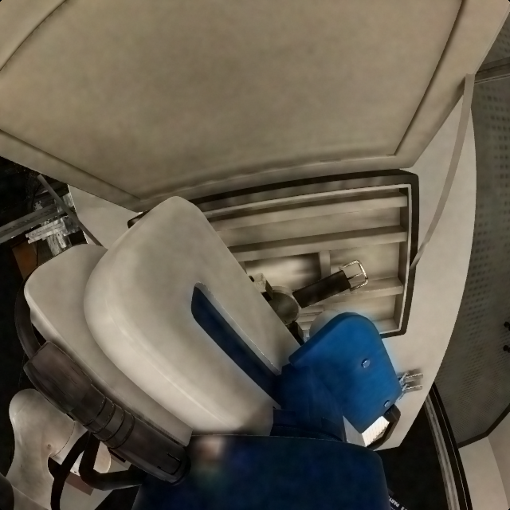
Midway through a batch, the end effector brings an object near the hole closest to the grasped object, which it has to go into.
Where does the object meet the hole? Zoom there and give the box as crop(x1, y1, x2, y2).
crop(190, 190, 330, 330)
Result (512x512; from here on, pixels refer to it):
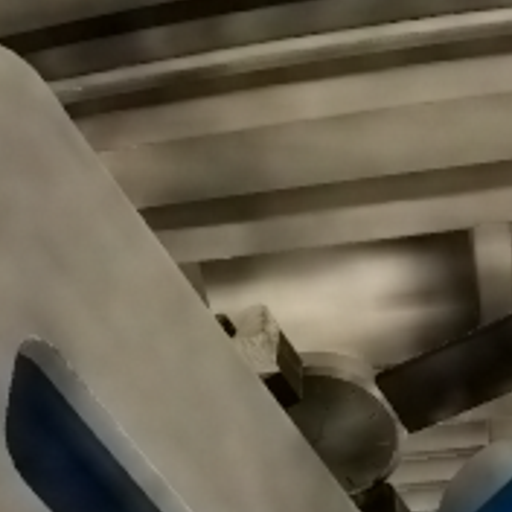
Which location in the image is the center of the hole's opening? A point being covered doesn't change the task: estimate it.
[335, 330]
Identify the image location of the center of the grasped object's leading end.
[323, 416]
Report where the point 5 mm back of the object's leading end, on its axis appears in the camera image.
[320, 430]
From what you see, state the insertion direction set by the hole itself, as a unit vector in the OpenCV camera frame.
[0.15, -0.42, 0.90]
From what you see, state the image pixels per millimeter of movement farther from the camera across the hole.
3.6
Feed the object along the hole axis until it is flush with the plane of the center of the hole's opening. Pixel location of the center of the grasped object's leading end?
[332, 338]
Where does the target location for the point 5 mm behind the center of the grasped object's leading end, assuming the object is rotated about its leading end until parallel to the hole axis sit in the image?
[321, 430]
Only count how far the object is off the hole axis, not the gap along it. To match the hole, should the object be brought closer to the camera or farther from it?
Closer
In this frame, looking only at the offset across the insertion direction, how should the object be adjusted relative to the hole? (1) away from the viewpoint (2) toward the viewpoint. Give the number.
2
